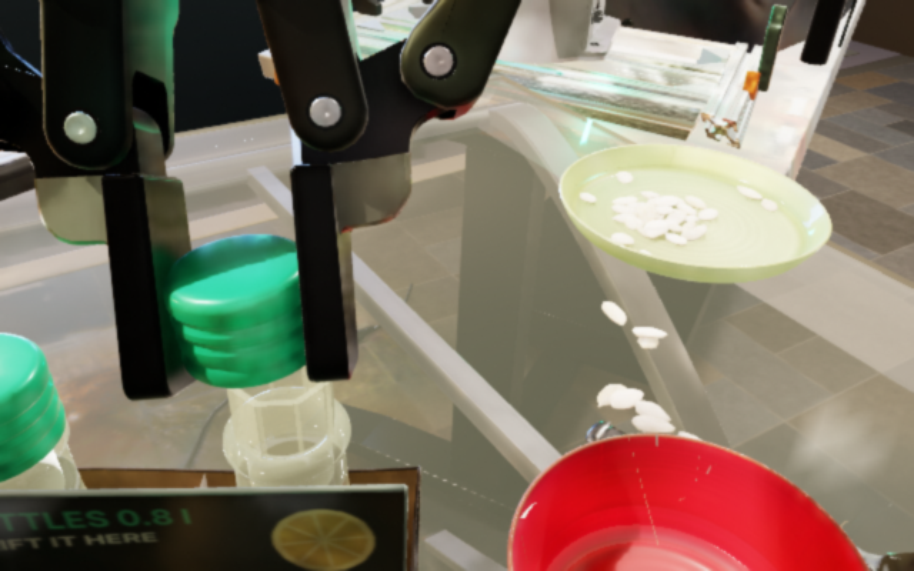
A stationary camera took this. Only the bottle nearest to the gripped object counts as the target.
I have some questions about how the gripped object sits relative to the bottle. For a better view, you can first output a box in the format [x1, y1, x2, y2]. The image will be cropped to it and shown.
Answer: [140, 190, 430, 480]
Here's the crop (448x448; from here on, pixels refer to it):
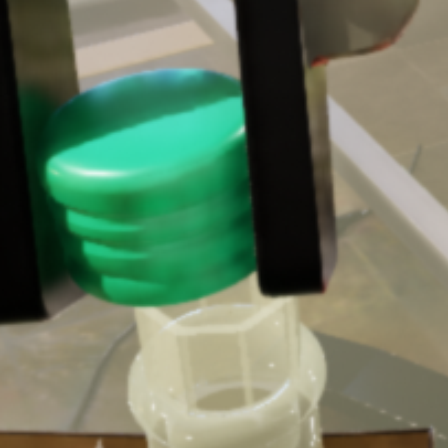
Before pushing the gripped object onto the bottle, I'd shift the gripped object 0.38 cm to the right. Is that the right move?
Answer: Not yet. Tilt the gripped object's back end 5° to the right and 4° nearer to the camera, pivoting on its lower end. Then make that move, and guide it straight on.
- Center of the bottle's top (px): (216, 280)
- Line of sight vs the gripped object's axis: 56°
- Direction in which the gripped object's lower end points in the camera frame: [0.06, 0.85, 0.52]
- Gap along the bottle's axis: 0.68 cm
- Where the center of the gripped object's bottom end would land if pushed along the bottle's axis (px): (185, 286)
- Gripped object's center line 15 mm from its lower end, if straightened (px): (164, 137)
